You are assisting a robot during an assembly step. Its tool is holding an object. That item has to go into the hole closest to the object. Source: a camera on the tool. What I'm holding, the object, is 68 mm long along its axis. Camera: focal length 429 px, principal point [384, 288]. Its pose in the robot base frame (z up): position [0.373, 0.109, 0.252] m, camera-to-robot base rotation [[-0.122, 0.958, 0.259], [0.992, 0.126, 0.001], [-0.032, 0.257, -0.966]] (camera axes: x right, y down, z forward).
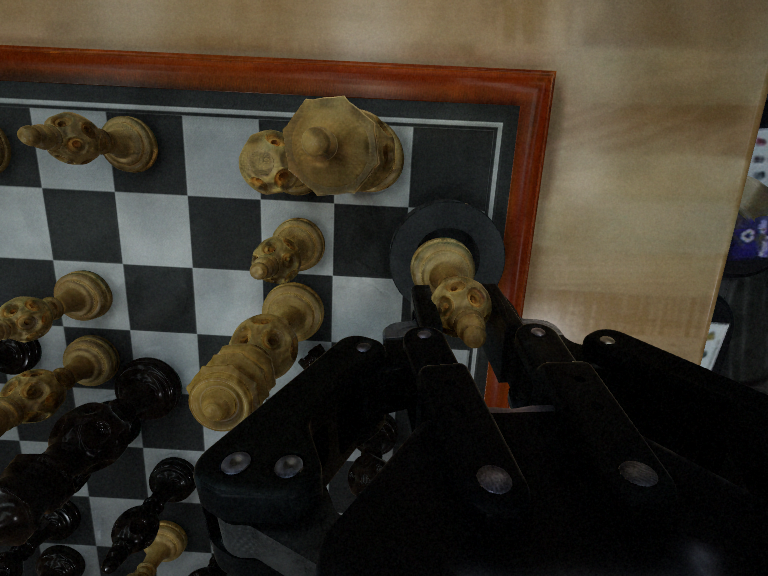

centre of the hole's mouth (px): [447, 260]
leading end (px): [441, 266]
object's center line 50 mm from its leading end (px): [464, 316]
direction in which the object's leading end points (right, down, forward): [-0.04, -0.38, 0.92]
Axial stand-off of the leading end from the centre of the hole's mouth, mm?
Can't tell exactly when looking along the axis: roughly 18 to 41 mm. A side view would settle it.
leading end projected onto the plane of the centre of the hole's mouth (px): [436, 257]
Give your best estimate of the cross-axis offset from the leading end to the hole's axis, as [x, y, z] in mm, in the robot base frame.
[0.7, 5.3, 0.0]
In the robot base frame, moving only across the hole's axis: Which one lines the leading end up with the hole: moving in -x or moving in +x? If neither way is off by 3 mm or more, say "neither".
neither
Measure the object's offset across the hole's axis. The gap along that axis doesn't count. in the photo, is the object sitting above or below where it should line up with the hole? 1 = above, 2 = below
1
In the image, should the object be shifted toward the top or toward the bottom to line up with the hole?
Toward the bottom
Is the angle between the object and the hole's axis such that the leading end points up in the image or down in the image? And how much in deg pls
up, 8 degrees
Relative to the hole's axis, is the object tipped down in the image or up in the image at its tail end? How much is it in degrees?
down, 8 degrees
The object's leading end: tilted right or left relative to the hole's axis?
left
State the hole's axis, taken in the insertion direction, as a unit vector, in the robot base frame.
[0.00, 0.00, -1.00]
